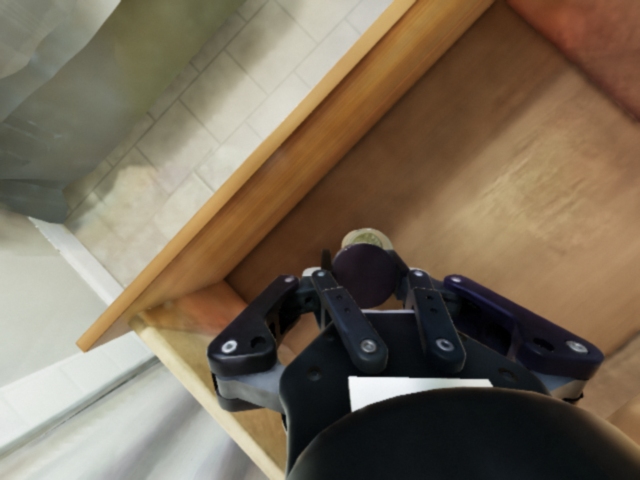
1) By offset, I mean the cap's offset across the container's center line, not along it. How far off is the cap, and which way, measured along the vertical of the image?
12 mm toward the bottom
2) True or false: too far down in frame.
True
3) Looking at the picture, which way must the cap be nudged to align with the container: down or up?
Up
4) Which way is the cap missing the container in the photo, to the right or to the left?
It's missing it to the left.
